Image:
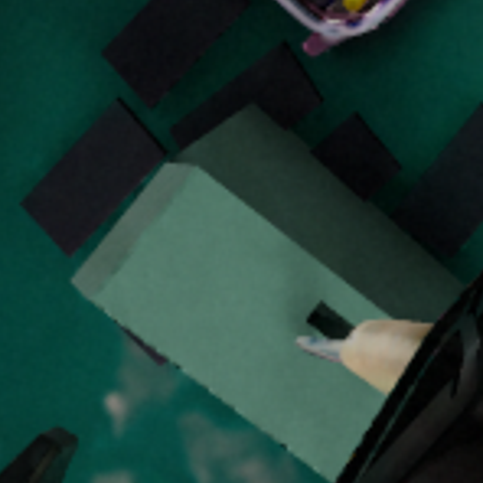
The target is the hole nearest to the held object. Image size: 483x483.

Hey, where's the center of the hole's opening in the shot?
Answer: [335, 327]

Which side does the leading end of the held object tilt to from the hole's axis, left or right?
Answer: Left

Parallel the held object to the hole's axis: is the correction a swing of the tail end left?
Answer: Yes

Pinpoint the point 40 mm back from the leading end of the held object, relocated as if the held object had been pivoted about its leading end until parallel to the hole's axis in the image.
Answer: [376, 386]

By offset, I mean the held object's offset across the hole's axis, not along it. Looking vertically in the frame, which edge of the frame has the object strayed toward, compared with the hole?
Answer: The bottom edge

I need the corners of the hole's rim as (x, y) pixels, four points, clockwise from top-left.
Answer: [320, 300], [365, 334], [349, 355], [305, 320]

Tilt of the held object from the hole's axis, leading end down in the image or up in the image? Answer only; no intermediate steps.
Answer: Down

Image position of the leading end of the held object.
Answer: [305, 346]

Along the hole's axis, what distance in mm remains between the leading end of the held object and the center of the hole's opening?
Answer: Can't tell exactly when looking along the axis: roughly 0 to 7 mm. A look from the side would settle it.

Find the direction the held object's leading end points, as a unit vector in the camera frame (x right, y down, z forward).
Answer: [-0.36, 0.13, 0.92]

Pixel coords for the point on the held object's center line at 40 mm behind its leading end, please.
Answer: [390, 362]
